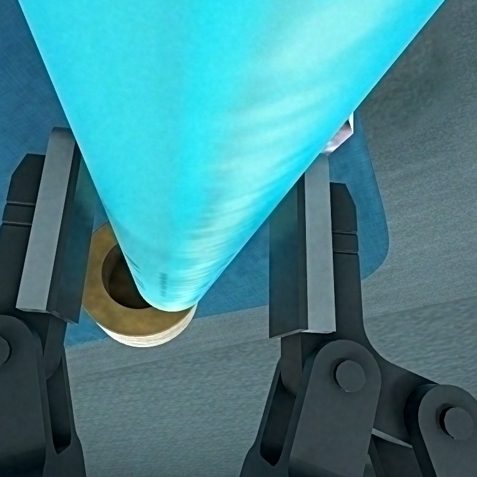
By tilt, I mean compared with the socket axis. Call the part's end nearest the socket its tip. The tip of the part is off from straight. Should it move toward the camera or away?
toward

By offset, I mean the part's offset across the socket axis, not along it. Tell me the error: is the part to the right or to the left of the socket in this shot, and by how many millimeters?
To the right, 18 millimeters

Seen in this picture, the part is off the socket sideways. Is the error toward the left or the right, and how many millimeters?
Toward the right, 18 mm

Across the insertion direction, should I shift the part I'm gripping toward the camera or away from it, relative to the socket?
I should shift it away from the camera.

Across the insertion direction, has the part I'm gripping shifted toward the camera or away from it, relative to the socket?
It has shifted toward the camera.
